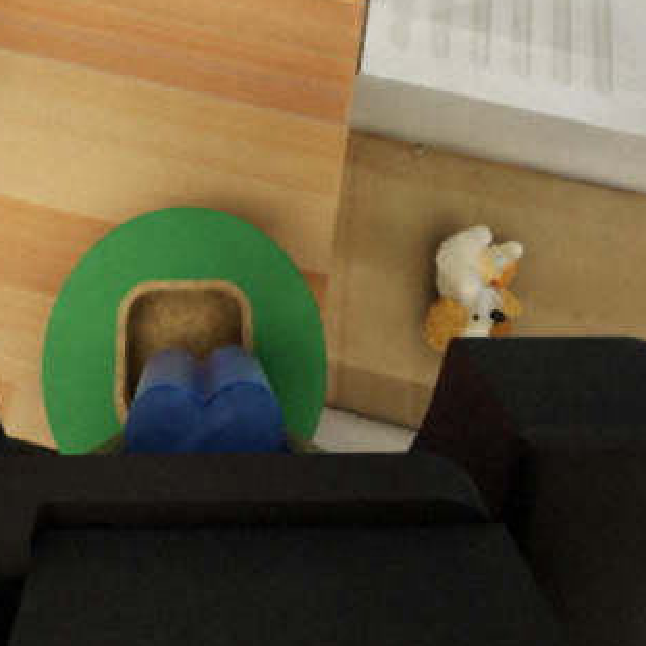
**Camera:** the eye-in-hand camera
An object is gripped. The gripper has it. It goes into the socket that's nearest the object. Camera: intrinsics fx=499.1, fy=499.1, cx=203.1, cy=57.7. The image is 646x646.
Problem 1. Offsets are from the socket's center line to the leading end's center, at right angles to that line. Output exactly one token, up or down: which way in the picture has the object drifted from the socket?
down

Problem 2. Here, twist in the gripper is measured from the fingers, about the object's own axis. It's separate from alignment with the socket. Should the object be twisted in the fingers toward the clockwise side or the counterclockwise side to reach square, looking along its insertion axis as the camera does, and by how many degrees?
the clockwise side, 1.5 degrees

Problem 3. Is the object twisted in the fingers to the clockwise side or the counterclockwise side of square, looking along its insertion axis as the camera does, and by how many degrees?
the counterclockwise side, 1.5 degrees

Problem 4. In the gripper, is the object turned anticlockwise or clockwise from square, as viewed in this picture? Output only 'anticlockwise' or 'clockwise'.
anticlockwise

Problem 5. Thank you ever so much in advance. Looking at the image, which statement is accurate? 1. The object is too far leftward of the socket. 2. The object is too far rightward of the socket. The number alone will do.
2

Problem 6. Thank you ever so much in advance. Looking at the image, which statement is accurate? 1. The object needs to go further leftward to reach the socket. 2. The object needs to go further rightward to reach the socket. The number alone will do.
1

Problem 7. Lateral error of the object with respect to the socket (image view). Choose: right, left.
Right
